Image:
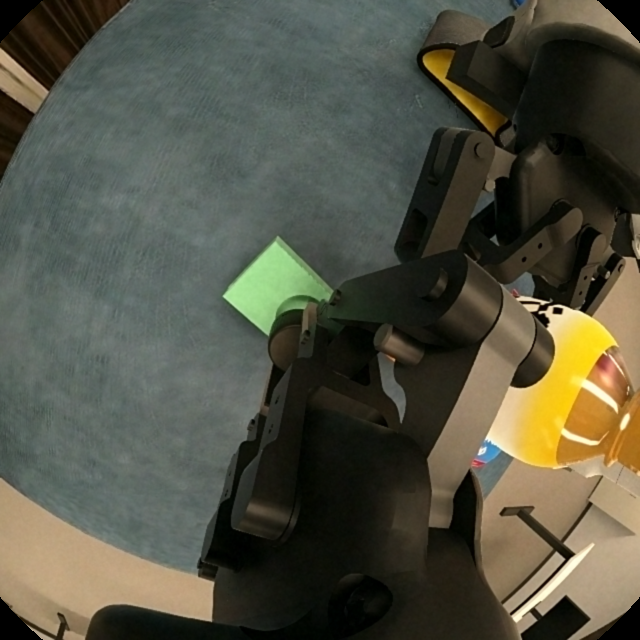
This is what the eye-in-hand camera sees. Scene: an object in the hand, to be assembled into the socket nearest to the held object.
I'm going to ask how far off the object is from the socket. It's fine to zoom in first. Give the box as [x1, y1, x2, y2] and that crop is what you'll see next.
[230, 290, 340, 400]
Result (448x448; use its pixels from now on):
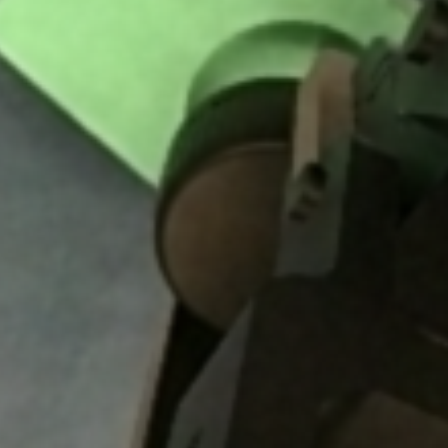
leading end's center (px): (277, 179)
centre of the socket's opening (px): (291, 120)
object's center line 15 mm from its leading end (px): (275, 240)
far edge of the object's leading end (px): (279, 274)
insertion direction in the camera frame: [-0.07, -0.43, 0.90]
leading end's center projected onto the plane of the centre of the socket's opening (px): (277, 110)
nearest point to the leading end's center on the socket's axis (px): (293, 190)

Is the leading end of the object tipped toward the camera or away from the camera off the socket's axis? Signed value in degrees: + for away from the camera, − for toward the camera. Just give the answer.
0

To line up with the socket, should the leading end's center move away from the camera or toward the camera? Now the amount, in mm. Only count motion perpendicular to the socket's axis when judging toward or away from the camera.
away, 1.7 mm

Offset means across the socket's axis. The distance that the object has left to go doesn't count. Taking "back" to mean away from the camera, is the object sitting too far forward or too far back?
too far forward
